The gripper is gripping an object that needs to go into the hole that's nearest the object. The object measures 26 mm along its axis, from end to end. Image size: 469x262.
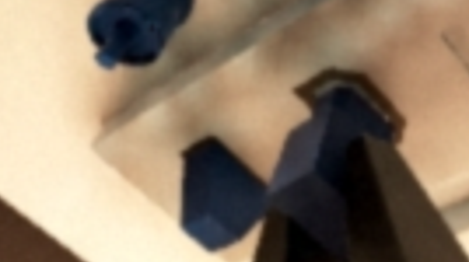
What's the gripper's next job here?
Swing the object's rear end 2 degrees to the right, pivoting on its leading end. Move the object 0.8 mm to the left and 2.4 mm away from the viewer. Then push it straight in.

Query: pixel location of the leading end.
(359, 115)

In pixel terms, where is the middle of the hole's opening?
(355, 113)

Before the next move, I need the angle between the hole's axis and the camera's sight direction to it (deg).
42 degrees

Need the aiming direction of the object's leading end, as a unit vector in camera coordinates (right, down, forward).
[0.21, -0.56, 0.80]

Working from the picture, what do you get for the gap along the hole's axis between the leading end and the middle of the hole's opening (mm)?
3.3 mm

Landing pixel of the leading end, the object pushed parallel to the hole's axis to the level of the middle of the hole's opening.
(361, 104)
